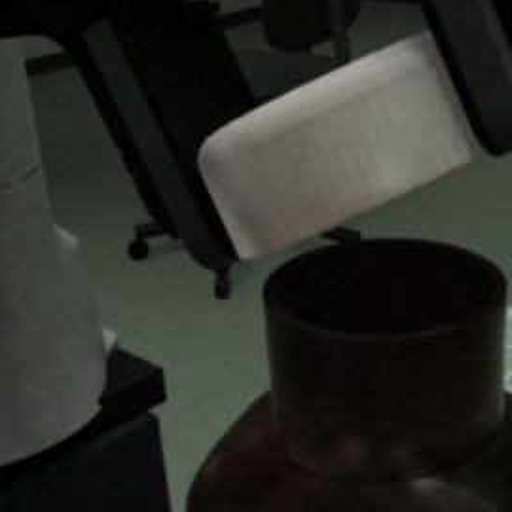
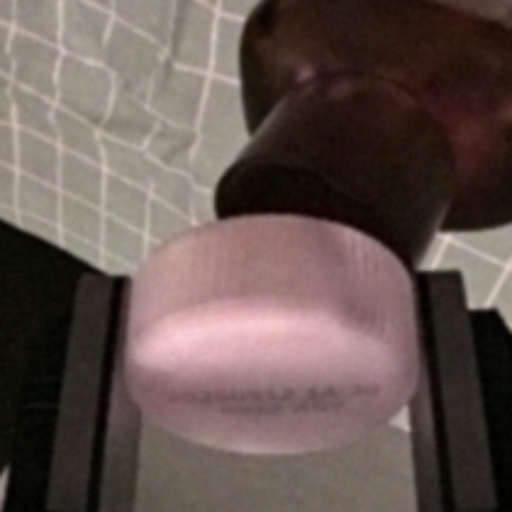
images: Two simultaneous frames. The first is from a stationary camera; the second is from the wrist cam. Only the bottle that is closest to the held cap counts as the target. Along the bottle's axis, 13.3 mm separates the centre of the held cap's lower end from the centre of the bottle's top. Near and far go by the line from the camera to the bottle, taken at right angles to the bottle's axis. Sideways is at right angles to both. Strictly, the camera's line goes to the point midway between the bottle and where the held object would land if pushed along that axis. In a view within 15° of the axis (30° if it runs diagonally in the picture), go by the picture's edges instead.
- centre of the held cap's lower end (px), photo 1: (380, 195)
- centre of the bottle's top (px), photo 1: (384, 283)
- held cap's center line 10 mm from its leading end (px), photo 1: (349, 127)
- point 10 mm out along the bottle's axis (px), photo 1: (382, 217)
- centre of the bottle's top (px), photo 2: (309, 242)
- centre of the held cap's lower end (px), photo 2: (271, 302)
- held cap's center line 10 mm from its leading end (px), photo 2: (271, 360)
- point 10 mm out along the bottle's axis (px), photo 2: (281, 287)
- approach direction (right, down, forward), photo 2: [0.44, -0.63, 0.64]
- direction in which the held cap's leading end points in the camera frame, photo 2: [-0.02, -0.75, 0.66]
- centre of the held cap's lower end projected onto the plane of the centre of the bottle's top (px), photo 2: (310, 241)
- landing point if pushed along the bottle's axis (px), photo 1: (382, 284)
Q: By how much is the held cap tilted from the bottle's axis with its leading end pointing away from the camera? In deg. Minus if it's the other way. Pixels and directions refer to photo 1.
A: -15.2
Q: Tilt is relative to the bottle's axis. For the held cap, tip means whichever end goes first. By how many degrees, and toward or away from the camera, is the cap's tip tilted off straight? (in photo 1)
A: 15.2 degrees, toward the camera.
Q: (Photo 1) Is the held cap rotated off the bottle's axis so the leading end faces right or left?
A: right
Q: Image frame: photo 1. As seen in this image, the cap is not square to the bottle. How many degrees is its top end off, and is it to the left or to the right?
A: 22.8 degrees, to the left
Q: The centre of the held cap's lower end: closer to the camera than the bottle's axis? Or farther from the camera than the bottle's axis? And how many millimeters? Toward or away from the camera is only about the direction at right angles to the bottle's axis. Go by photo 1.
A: 0.2 mm closer
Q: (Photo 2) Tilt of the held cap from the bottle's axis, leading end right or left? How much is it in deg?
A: 26.5 deg left
